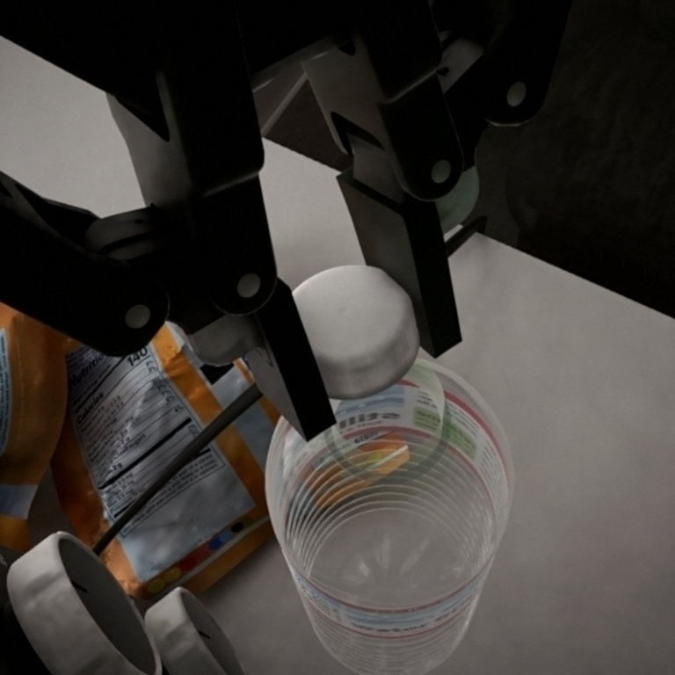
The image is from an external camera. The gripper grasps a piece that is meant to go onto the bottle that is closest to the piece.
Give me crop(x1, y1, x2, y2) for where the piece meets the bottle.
crop(210, 210, 530, 530)
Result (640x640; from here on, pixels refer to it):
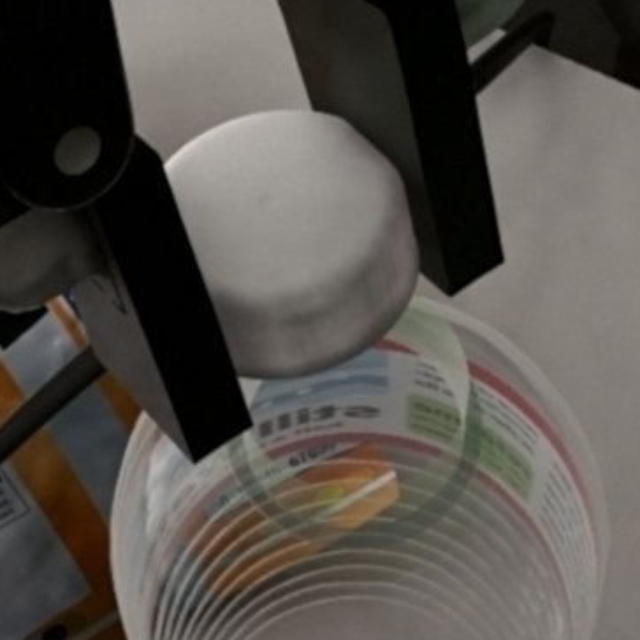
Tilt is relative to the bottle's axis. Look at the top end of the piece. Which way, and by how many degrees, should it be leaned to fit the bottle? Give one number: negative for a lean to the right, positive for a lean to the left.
-7°
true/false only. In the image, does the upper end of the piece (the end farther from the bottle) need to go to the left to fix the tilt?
false
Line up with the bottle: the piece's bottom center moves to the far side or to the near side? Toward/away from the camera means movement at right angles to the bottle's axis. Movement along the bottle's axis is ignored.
near side
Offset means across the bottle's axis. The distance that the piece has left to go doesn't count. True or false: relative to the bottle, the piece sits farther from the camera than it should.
True
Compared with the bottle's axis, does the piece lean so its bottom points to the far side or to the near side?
near side
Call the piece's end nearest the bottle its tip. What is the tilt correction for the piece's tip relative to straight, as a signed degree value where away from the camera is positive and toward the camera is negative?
+13°
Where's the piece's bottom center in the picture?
(287, 273)
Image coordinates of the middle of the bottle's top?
(353, 421)
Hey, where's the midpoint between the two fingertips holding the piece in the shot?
(305, 318)
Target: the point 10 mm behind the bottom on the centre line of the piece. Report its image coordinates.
(269, 208)
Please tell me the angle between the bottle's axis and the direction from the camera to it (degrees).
23
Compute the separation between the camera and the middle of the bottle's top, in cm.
20.7 cm
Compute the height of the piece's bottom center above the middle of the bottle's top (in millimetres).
17
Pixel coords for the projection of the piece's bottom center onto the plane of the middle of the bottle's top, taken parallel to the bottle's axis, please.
(294, 343)
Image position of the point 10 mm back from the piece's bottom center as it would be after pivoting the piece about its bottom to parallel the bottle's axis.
(282, 226)
